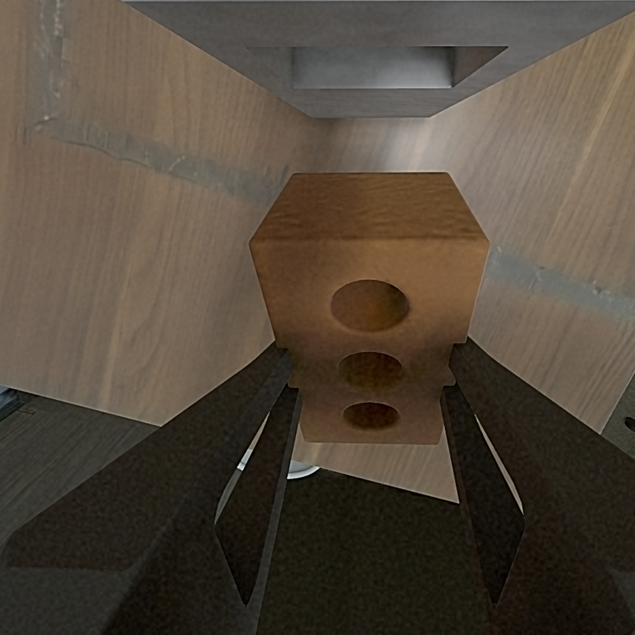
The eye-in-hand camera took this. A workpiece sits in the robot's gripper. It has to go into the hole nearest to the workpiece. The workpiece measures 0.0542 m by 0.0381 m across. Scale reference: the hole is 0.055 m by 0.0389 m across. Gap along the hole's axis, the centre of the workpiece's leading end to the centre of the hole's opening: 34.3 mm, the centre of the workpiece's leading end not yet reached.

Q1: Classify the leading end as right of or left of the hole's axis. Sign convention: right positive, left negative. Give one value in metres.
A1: -0.0015
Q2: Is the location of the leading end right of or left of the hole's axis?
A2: Left
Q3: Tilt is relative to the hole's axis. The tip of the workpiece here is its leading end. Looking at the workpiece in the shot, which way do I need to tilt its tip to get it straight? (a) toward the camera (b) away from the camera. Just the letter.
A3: b
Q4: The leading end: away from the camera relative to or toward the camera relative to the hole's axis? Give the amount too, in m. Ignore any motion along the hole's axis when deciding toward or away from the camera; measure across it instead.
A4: Toward, 0.0056 m
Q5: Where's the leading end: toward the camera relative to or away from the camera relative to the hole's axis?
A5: Toward
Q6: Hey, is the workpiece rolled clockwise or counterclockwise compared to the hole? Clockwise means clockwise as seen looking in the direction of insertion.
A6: Counterclockwise
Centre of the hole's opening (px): [374, 72]
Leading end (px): [369, 198]
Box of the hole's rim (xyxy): [244, 45, 510, 88]
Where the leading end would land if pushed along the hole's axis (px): [368, 66]
